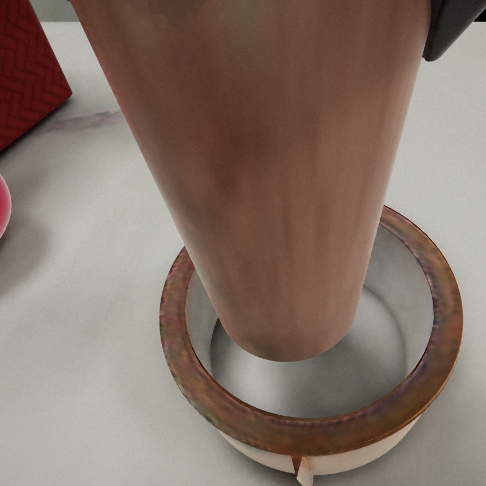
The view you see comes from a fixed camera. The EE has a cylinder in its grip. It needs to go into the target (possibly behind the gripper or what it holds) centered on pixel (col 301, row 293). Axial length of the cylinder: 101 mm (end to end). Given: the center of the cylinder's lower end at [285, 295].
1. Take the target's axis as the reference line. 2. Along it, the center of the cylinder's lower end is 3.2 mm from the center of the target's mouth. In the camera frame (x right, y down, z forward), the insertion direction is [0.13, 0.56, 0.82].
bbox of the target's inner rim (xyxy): [186, 205, 434, 421]
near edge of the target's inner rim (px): [311, 422]
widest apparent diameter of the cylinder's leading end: 140 px
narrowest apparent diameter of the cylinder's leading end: 121 px
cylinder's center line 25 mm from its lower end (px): [280, 245]
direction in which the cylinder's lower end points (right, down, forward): [0.14, 0.55, 0.83]
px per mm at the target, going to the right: 3.2
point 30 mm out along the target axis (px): [299, 230]
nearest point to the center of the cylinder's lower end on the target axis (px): [301, 287]
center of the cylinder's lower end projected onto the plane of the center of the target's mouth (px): [286, 300]

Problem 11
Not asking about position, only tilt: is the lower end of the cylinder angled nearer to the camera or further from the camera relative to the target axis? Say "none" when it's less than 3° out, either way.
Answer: none

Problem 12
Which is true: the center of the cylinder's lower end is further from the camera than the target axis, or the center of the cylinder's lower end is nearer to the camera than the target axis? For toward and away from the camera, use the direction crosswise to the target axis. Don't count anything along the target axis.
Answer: nearer
